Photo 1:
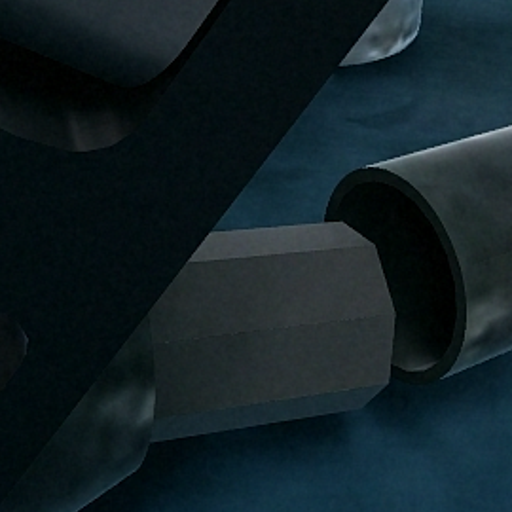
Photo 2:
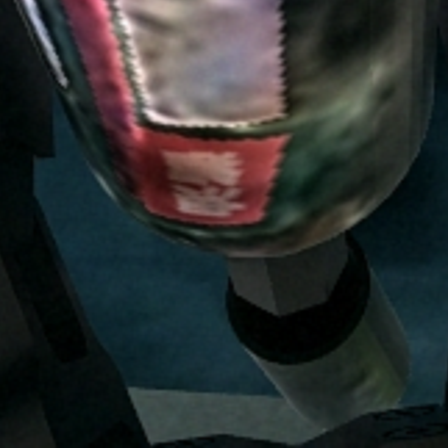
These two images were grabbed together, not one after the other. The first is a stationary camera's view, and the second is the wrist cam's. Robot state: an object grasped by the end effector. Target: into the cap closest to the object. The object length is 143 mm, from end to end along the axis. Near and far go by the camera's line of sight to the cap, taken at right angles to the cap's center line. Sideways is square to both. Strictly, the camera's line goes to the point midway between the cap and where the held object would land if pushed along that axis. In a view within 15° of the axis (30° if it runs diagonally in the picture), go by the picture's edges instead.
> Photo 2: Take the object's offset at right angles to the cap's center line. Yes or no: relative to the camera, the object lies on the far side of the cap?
Yes
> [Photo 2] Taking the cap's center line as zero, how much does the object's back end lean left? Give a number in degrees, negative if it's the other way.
-10
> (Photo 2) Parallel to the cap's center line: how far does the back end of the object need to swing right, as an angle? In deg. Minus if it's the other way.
-10
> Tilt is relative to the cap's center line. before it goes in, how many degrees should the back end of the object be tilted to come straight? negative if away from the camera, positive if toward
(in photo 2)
-9°
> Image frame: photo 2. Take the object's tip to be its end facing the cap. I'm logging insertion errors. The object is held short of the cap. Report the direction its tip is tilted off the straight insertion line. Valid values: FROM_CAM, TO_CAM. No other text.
FROM_CAM
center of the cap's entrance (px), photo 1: (390, 277)
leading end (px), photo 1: (352, 314)
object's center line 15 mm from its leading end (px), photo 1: (234, 329)
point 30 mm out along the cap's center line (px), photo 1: (174, 352)
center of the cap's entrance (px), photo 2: (296, 287)
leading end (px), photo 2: (285, 254)
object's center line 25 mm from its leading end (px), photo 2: (272, 184)
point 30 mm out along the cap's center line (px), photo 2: (240, 201)
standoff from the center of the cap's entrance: 5.5 mm
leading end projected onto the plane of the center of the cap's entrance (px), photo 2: (294, 268)
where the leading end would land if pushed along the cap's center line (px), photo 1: (388, 301)
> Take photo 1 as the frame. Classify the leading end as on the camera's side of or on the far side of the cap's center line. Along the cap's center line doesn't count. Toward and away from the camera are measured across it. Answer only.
far side
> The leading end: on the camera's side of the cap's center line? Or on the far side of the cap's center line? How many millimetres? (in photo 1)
2.3 mm to the far side
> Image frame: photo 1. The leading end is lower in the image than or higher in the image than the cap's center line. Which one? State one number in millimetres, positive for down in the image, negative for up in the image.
2.7
